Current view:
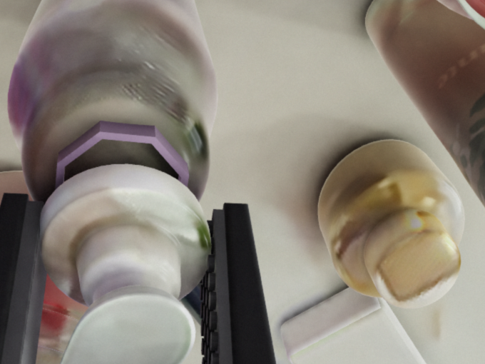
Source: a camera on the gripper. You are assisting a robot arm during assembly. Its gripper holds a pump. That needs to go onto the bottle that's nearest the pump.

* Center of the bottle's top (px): (120, 193)
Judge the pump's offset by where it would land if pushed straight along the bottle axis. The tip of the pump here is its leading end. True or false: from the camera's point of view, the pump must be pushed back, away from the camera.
False
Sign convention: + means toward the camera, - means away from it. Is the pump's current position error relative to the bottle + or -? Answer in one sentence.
The error is -.
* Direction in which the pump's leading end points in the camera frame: [-0.06, -0.60, 0.80]
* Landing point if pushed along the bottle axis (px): (122, 218)
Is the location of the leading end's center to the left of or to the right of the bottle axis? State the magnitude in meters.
0.000 m
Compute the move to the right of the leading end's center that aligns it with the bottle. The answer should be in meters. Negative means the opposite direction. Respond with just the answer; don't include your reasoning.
0.000
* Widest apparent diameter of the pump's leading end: 166 px
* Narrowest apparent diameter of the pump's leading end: 124 px
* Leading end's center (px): (122, 227)
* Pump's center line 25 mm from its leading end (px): (124, 330)
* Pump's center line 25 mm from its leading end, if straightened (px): (124, 307)
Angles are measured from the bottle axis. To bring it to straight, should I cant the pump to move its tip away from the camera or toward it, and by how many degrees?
Tip away from the camera, 11.4°
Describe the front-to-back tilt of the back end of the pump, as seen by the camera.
Leaning away from the camera
